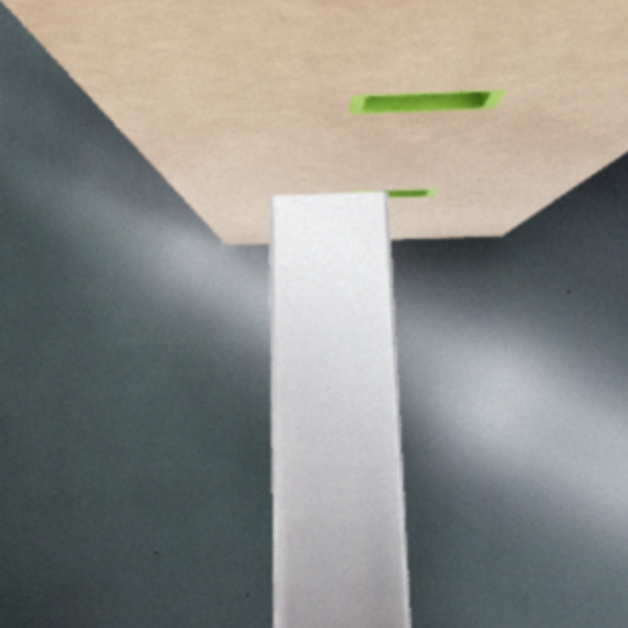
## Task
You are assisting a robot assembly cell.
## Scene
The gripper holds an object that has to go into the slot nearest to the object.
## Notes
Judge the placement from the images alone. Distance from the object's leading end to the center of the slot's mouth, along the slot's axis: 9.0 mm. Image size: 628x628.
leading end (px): (328, 195)

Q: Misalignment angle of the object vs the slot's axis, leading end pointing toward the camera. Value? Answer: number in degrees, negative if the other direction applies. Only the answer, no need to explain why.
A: +5

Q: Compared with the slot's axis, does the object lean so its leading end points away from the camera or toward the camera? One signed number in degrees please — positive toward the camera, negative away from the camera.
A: +5

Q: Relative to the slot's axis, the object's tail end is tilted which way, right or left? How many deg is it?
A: left, 1°
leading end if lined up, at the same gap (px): (432, 208)
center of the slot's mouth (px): (425, 102)
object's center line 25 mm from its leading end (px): (337, 563)

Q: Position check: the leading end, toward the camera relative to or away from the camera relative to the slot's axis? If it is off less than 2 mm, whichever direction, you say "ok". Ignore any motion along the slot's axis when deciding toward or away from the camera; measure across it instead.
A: toward

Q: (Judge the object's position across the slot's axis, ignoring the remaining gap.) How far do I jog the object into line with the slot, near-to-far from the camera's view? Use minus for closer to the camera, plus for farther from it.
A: +6.9 mm
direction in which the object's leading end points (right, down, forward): [-0.02, -0.99, 0.12]
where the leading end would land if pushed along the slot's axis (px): (324, 77)
